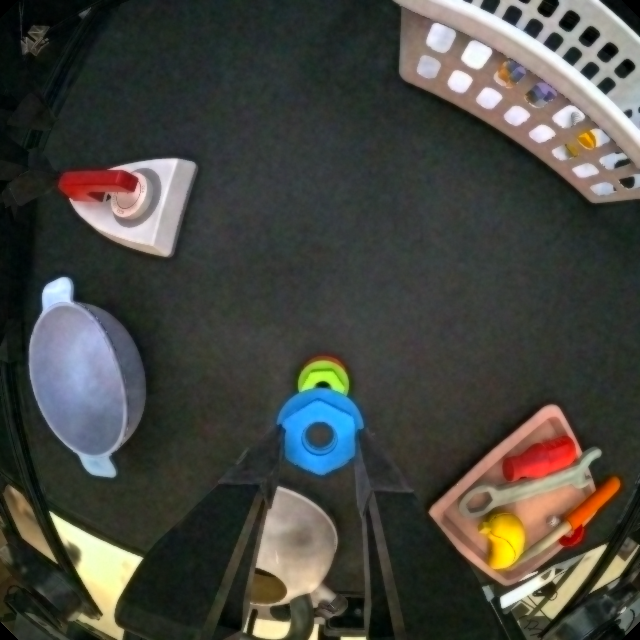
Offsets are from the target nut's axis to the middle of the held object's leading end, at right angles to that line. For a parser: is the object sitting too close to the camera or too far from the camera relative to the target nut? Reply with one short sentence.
It is too close to the camera.
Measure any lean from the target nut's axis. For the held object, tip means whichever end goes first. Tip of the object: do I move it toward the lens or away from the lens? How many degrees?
Toward the lens, 11°
